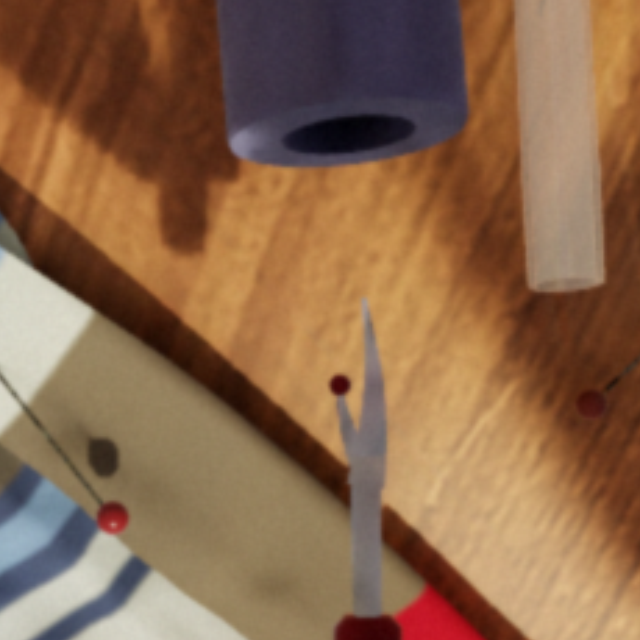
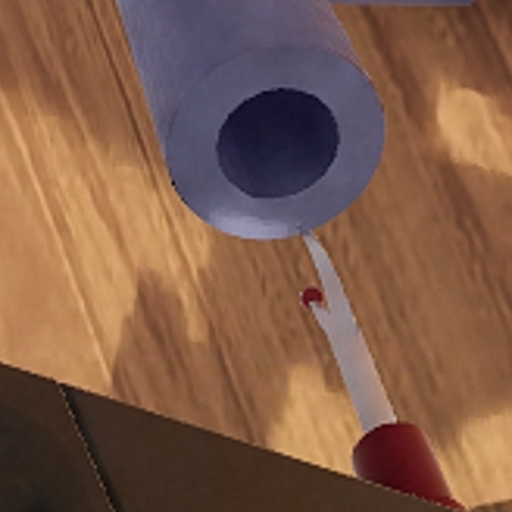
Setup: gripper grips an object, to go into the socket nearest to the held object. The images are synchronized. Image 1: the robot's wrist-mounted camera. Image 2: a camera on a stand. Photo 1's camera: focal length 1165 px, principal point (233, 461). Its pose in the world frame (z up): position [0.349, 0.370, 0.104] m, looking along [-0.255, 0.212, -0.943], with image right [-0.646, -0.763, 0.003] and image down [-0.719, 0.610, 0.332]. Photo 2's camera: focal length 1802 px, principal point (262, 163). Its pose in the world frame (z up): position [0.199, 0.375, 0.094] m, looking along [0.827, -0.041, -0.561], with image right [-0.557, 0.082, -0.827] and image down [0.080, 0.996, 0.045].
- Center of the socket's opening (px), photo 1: (347, 135)
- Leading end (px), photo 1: (366, 297)
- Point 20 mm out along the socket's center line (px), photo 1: (365, 363)
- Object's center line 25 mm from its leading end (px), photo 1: (369, 585)
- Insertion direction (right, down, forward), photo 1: [-0.08, -1.00, 0.00]
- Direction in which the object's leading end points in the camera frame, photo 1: [-0.01, -1.00, -0.03]
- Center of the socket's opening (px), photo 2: (277, 145)
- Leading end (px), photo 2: (302, 222)
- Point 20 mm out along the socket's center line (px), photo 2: (326, 262)
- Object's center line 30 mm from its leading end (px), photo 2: (396, 463)
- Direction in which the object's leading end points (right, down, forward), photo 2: [-0.21, -0.56, 0.80]
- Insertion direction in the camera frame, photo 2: [-0.20, -0.50, 0.85]
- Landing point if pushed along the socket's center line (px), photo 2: (269, 140)
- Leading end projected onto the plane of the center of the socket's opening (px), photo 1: (352, 132)
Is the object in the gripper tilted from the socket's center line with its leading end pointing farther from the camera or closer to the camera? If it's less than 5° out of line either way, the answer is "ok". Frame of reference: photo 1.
ok
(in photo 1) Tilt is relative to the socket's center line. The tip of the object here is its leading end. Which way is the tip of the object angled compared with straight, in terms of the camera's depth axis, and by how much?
Toward the camera, 2°
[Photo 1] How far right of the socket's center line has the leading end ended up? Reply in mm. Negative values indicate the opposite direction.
0.5
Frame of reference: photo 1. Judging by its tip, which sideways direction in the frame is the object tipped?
Right
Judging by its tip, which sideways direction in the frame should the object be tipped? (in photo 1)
Left
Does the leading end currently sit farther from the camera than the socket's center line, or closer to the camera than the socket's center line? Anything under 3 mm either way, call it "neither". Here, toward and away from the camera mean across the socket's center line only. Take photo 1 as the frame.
neither
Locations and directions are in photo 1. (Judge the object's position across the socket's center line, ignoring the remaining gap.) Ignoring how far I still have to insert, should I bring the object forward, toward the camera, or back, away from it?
I should bring it back.
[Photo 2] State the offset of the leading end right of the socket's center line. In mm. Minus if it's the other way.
-0.6
